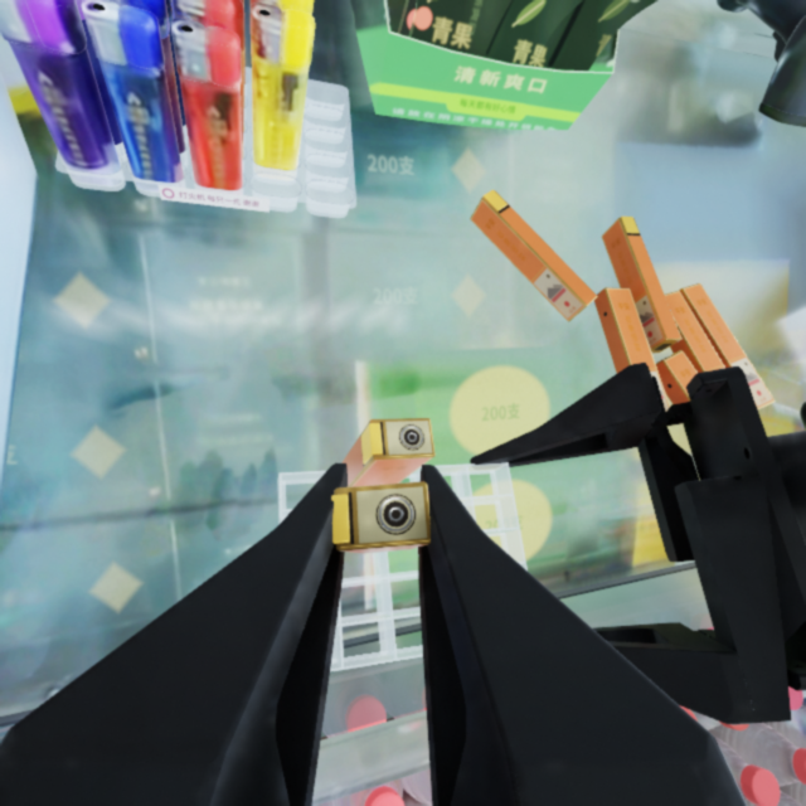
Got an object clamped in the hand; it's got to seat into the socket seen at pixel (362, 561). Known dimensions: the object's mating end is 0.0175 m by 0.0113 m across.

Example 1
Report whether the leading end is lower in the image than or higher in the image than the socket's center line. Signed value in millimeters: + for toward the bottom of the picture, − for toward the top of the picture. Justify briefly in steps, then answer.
Leading end at x=384, y=534, socket at x=362, y=561
Gap along the axis ≈ 24.7 mm
Pushed straight in, it lands at x=369, y=541
Its miss has a component of 20.0 px toward the top of the picture
Scale that way ≈ 2.75 px/mm
Offset = 20.0 / 2.75 = 7.3 mm
=> -7.3

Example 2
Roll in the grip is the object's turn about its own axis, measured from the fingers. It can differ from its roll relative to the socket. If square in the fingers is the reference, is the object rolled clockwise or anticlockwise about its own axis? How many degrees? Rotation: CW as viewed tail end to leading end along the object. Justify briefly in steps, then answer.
Across its leading end, its midline runs from x=358, y=536 to x=410, y=532
Square in the fingers, that would run from x=358, y=533 to x=410, y=534
So it's rolled about 6° anticlockwise
=> Anticlockwise, 6°

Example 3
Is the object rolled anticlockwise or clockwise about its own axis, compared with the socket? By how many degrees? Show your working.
Across its leading end, its midline runs from x=358, y=536 to x=410, y=532
Matched to the socket, that would run from x=359, y=536 to x=410, y=531
So it's rolled about 1° clockwise
=> Clockwise, 1°

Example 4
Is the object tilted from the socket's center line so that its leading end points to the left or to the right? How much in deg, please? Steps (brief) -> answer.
Leading end at x=384, y=534
50 mm back along its center line: x=383, y=525
If it were straight, that would be at x=433, y=511
The difference has a component of 47.4 px to the left
At about 3.94 px/mm, that's 47.4 / 3.94 = 12.0 mm
Its tail end leans asin(12.0 / 50) = 14° that way, so its leading end points to the right
=> Right, 14°

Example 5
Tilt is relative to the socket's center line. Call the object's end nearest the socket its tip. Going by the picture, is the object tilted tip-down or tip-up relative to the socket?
tip-up
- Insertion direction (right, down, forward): [-0.27, 0.35, 0.90]
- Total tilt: 15°
